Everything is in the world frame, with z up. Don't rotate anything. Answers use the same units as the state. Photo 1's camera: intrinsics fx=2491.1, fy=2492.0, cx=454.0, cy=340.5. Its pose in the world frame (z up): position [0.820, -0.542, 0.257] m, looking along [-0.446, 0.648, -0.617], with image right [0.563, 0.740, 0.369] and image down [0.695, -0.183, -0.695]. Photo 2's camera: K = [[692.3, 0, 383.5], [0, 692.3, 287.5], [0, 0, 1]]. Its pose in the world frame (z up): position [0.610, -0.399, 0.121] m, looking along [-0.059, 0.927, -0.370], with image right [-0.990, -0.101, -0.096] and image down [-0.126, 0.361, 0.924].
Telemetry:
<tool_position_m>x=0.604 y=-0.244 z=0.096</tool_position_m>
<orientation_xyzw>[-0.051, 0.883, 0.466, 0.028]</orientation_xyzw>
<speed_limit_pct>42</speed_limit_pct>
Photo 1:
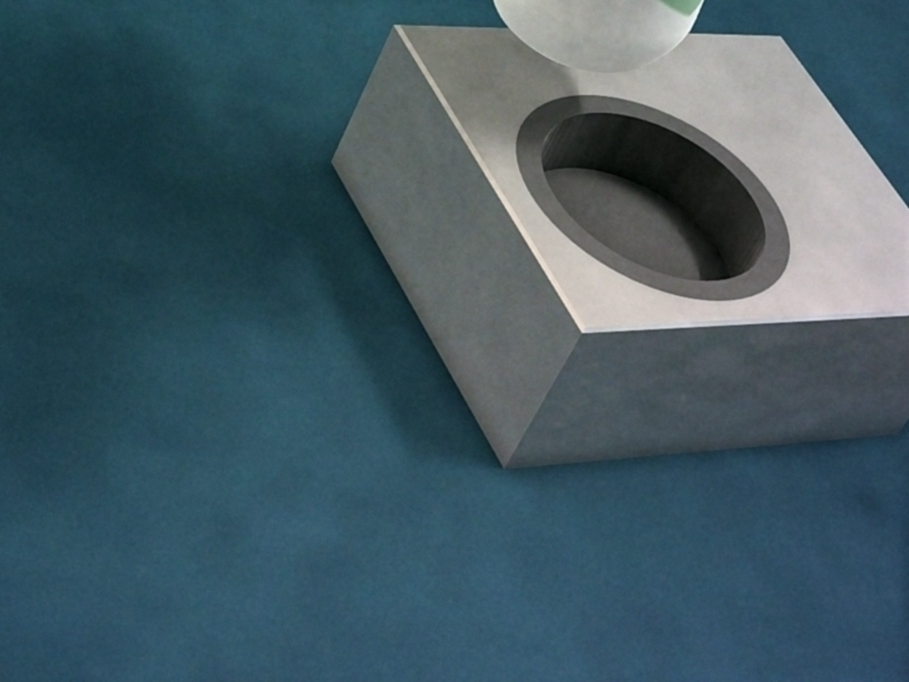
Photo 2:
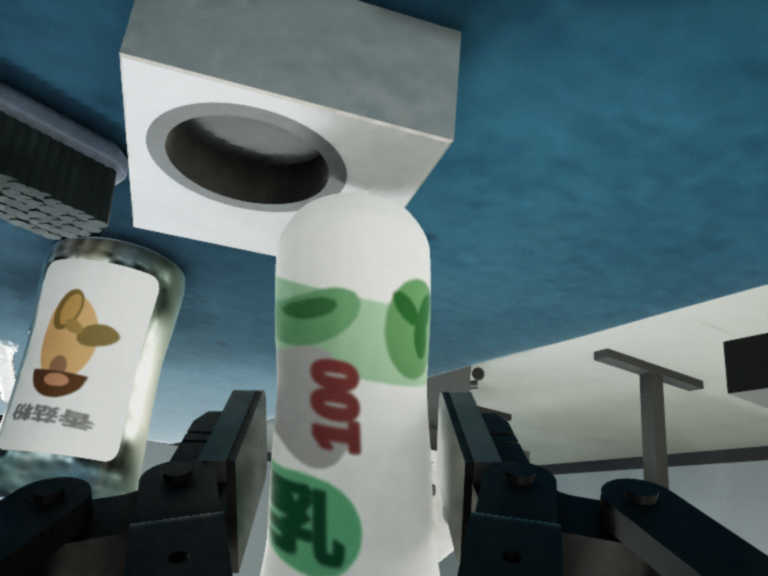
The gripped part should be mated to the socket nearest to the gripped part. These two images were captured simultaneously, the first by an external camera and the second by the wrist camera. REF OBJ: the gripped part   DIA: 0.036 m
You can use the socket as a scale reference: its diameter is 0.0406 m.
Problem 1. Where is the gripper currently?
x=0.604 y=-0.244 z=0.096

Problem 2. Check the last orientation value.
[-0.051, 0.883, 0.466, 0.028]

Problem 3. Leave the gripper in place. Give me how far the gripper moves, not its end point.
x=0.000 y=0.000 z=0.000

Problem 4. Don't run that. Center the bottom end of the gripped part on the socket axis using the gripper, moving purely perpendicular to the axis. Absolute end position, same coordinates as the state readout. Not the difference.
x=0.632 y=-0.241 z=0.096
